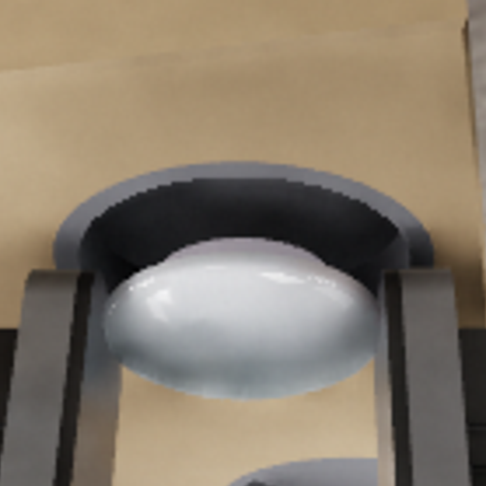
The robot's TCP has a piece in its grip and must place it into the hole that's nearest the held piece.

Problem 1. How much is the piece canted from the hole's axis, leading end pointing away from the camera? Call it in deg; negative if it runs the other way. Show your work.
If it were straight, the piece would be seen about 62° from end-on
It's seen about 60° from end-on
Its back end leans 62 - 60 = 2° nearer to the camera, so its leading end points further from the camera
Final answer: +2

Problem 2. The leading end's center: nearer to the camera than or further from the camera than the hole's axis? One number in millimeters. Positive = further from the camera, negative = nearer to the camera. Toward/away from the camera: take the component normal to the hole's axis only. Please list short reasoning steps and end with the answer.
Leading end at (243, 286), hole at (244, 266)
Gap along the axis ≈ 0.5 mm
Pushed straight in, it lands at (243, 282)
Its miss has a component of 15.5 px further from the camera
Scale that way ≈ 4.52 px/mm
Offset = 15.5 / 4.52 = 3.4 mm
Final answer: +3.4

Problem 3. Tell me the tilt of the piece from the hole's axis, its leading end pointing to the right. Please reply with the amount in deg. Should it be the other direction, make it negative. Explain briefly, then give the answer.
Leading end at (243, 286)
10 mm back along its center line: (242, 370)
If it were straight, that would be at (242, 372)
The difference has a component of 0.4 px to the right
At about 9.76 px/mm, that's 0.4 / 9.76 = 0.0 mm
Its back end leans asin(0.0 / 10) = 0° that way
Final answer: 0

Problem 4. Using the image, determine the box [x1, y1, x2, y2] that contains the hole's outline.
[78, 176, 408, 337]

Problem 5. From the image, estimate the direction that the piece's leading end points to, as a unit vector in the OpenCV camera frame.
[0.01, -0.88, 0.48]

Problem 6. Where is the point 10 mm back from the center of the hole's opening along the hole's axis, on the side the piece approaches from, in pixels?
(242, 354)

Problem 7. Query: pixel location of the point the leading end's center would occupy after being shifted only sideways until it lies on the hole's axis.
(244, 270)
